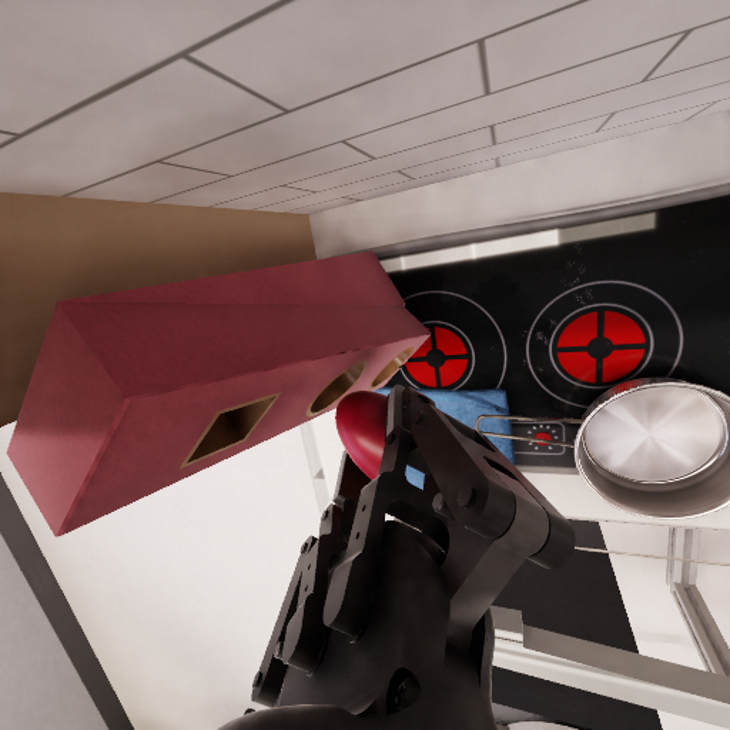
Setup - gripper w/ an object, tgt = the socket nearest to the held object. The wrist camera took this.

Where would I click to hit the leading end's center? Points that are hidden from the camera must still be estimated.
[341, 399]
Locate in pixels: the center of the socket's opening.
[338, 388]
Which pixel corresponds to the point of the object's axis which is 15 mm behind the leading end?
[363, 419]
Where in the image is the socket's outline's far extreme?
[342, 394]
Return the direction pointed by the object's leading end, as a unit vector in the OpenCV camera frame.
[-0.75, -0.66, 0.08]
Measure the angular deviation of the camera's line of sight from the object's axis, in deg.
86°
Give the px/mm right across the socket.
1.8
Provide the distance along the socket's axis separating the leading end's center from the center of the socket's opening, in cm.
0.82 cm
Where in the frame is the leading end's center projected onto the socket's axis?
[347, 399]
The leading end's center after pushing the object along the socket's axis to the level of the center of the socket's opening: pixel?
[331, 387]
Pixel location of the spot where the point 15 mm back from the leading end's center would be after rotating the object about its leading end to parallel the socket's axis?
[361, 421]
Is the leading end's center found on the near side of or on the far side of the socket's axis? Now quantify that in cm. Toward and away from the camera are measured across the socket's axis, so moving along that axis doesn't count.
Can't tell exactly from this view: probably between 2.00 cm to the near side and 0.60 cm to the near side. A closer look or another angle would help.
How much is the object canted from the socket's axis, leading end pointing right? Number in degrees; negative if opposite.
-6
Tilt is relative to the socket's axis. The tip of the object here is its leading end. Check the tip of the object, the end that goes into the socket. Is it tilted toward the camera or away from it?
Toward the camera
